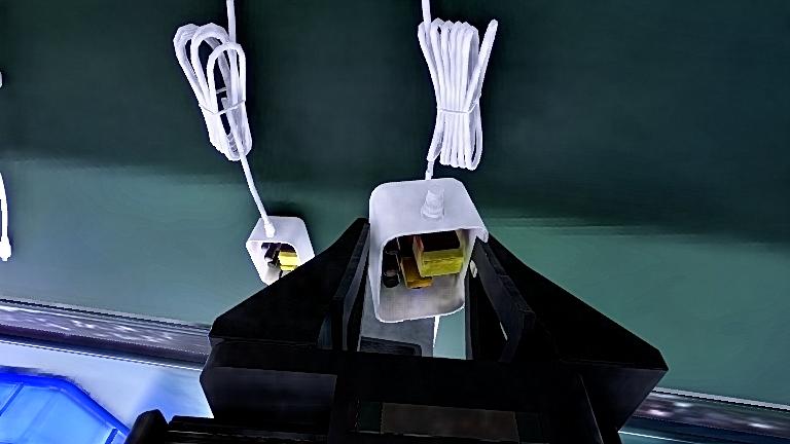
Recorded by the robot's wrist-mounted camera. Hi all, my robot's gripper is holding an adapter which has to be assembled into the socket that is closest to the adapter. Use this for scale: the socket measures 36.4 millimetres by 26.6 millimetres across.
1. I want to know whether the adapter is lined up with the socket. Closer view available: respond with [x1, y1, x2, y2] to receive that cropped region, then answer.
[160, 64, 540, 444]
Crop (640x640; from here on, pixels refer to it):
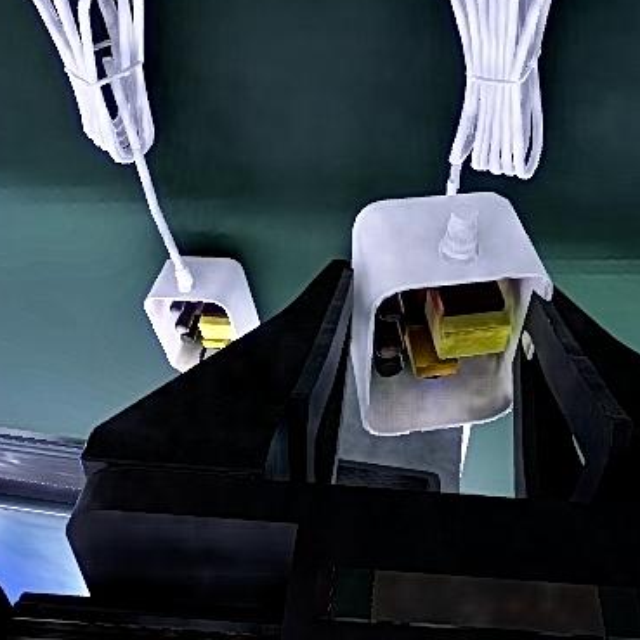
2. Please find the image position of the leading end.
(426, 384)
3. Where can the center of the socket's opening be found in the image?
(367, 510)
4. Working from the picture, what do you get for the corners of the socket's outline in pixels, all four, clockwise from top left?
(315, 462), (433, 478), (425, 564), (296, 545)
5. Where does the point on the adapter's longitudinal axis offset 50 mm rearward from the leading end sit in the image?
(452, 226)
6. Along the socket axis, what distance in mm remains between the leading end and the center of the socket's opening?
63.4 mm
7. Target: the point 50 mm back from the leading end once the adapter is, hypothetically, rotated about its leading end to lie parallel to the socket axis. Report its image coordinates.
(453, 220)
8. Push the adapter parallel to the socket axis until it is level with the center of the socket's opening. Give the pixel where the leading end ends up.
(403, 516)
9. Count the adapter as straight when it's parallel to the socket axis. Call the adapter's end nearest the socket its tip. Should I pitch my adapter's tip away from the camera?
No.
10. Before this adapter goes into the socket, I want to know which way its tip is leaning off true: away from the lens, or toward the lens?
Away from the lens
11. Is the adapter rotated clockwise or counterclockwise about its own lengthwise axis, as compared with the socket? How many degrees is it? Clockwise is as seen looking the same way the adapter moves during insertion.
Counterclockwise, 18.2°
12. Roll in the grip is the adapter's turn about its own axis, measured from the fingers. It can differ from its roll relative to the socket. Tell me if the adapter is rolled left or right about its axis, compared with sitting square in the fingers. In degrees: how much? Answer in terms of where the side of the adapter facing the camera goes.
Right, 14.1°
